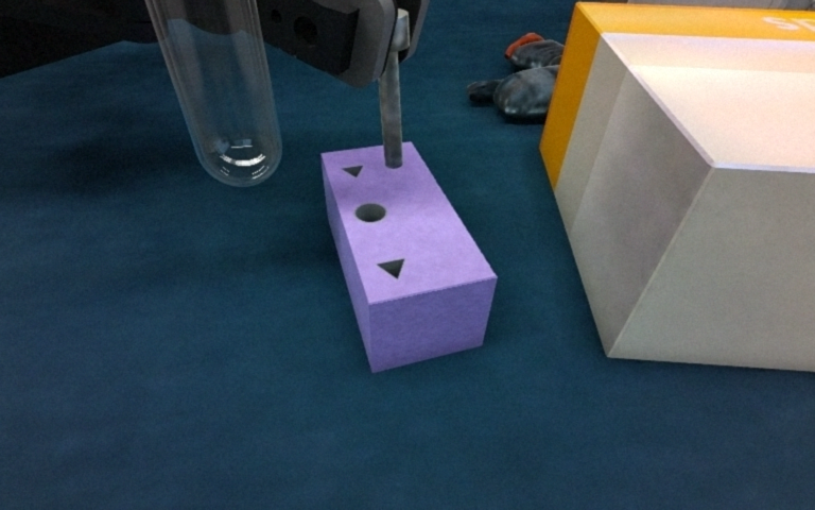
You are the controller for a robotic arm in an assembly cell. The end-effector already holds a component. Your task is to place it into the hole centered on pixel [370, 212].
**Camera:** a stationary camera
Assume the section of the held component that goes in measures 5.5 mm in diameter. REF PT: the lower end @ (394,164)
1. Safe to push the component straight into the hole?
No. Tilt the component's rear end 3.4 deg to the right and 2.1 deg toward the viewer, pivoting on its lower end. Move the component 7.6 mm to the left and 5.5 mm toward the viewer. Then push it straight in.
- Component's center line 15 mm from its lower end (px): (391,117)
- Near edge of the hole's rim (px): (370,222)
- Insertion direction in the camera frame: [-0.02, 0.74, 0.68]
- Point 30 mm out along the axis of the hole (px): (367,124)
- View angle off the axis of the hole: 52.9 deg
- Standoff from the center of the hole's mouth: 14.0 mm
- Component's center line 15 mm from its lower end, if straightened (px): (394,118)
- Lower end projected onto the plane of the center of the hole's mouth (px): (393,202)
